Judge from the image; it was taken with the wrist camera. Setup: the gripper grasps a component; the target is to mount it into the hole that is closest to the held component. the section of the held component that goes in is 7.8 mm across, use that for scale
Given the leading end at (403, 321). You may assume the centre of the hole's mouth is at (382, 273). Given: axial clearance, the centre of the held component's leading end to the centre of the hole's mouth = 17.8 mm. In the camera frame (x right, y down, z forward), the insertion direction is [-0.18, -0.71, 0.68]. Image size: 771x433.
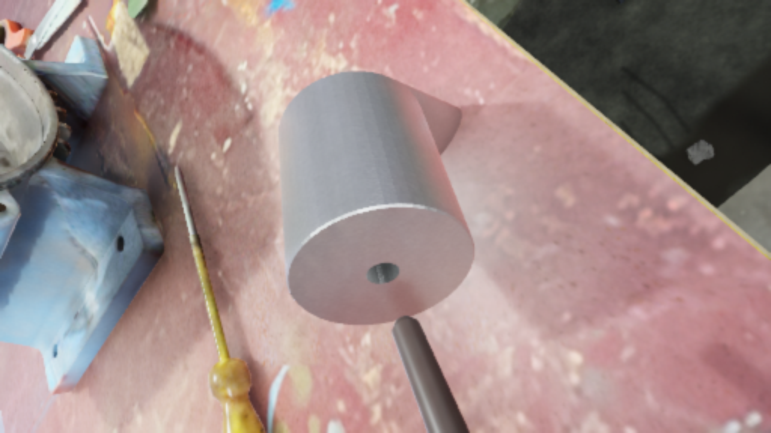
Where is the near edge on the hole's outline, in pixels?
(380, 263)

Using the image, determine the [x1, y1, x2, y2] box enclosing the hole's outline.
[366, 262, 399, 283]

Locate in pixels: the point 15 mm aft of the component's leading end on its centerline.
(426, 378)

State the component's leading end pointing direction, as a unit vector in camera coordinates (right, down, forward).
[-0.30, -0.65, 0.69]

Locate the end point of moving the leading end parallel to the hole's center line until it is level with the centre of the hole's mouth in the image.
(388, 260)

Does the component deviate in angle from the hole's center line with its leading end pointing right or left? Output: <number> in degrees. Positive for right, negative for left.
-8

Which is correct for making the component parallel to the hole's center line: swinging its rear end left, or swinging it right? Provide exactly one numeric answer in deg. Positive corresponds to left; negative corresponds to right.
8

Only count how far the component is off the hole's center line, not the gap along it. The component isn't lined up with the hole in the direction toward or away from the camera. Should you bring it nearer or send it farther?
Farther
